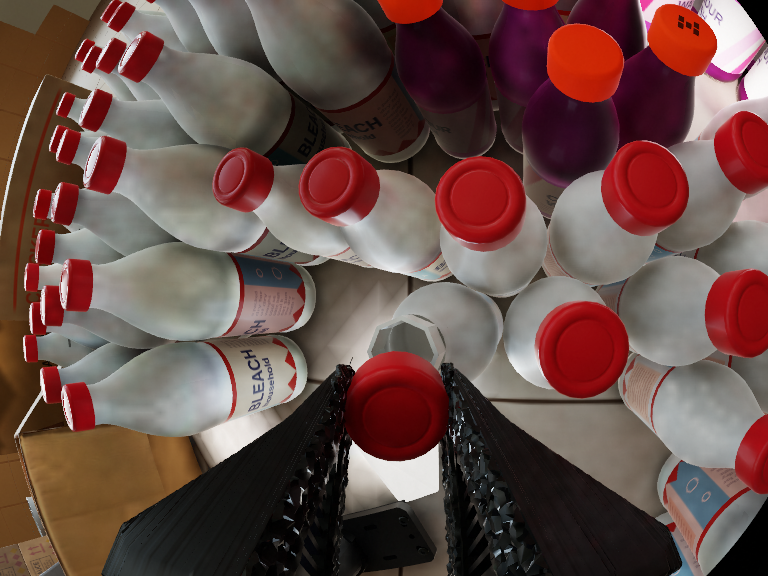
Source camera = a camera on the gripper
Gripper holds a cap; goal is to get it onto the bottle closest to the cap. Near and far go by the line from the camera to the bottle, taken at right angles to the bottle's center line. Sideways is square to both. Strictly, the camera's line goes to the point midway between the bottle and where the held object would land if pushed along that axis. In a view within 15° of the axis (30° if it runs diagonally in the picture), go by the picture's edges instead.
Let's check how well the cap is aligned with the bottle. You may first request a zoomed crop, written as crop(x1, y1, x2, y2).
crop(270, 250, 540, 520)
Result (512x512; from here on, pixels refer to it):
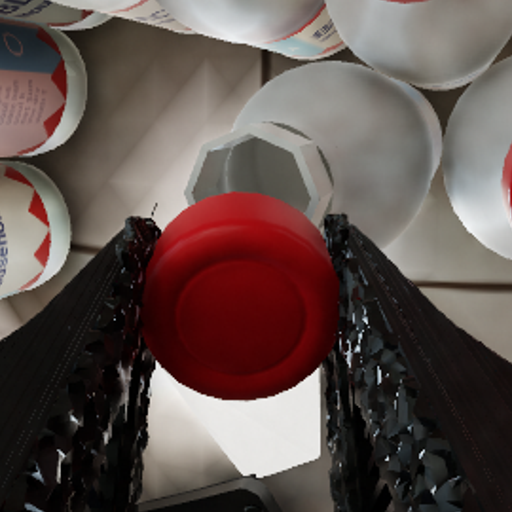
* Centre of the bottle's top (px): (249, 196)
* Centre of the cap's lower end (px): (240, 281)
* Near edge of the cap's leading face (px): (318, 229)
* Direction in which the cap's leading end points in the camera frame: [0.04, -0.06, 1.00]
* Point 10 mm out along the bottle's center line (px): (227, 205)
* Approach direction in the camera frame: [0.38, 0.05, 0.92]
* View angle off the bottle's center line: 21 deg
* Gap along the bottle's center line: 8.5 mm
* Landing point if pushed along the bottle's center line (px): (257, 268)
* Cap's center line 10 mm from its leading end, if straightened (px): (216, 298)

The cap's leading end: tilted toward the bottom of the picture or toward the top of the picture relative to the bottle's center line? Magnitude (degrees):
16 deg up

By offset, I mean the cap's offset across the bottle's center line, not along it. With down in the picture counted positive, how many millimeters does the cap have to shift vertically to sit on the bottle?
-11.3 mm

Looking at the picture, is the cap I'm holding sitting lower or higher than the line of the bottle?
lower

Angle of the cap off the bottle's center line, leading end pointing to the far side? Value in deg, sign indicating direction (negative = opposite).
13
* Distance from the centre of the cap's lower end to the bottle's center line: 12.5 mm
